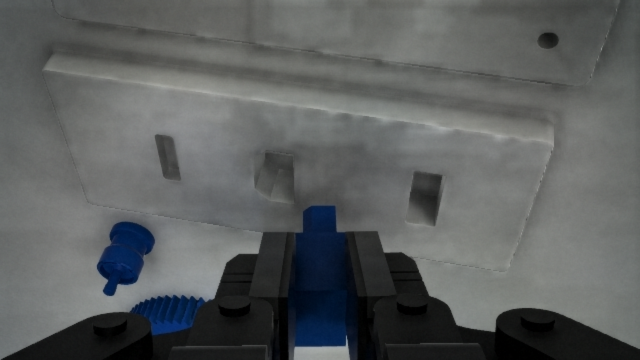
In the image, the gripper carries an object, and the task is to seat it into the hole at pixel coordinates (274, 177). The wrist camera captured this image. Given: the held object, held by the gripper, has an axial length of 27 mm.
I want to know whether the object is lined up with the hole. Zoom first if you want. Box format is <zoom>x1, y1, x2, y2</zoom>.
<zoom>170, 70, 460, 360</zoom>
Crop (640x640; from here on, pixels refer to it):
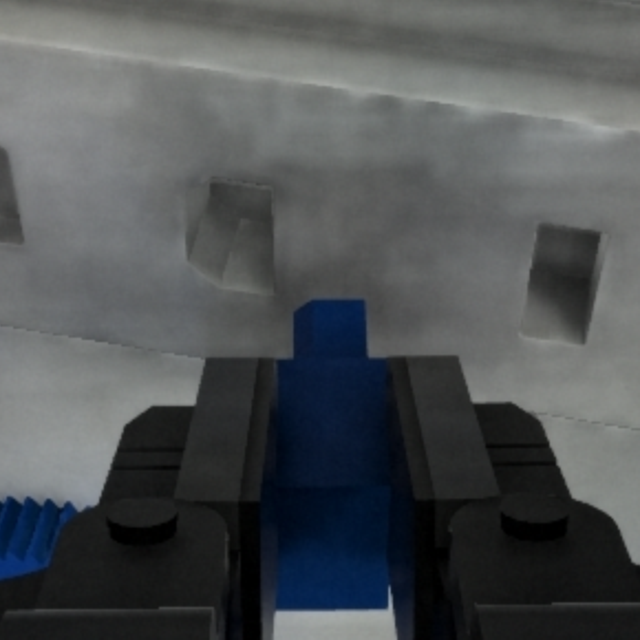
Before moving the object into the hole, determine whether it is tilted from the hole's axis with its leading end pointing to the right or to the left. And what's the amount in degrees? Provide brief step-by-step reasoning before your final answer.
Leading end at [328, 350]
20 mm back along its center line: [331, 496]
If it were straight, that would be at [291, 503]
The difference has a component of 36.1 px to the right
At about 9.74 px/mm, that's 36.1 / 9.74 = 3.7 mm
Its back end leans asin(3.7 / 20) = 11° that way, so its leading end points to the left
=> left, 11 degrees
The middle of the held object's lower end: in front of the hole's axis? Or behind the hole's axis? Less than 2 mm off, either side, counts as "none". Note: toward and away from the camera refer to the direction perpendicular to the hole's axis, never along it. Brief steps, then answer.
Leading end at [328, 350], hole at [229, 237]
Gap along the axis ≈ 8.4 mm
Pushed straight in, it lands at [342, 293]
Its miss has a component of 24.0 px away from the viewer
Scale that way ≈ 5.55 px/mm
Offset = 24.0 / 5.55 = 4.3 mm
=> behind
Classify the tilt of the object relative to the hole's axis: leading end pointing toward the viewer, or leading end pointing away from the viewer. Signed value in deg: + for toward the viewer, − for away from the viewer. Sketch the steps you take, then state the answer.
If it were straight, the object would be seen about 54° from end-on
It's seen about 48° from end-on
Its back end leans 54 - 48 = 6° toward the viewer, so its leading end points away from the viewer
=> -6
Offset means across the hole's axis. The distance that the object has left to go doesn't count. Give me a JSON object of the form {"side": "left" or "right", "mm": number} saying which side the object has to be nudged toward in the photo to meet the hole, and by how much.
{"side": "left", "mm": 13.9}
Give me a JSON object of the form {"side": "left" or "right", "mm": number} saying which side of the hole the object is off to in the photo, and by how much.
{"side": "right", "mm": 13.9}
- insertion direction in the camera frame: [0.19, -0.74, 0.64]
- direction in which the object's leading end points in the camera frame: [-0.02, -0.70, 0.72]
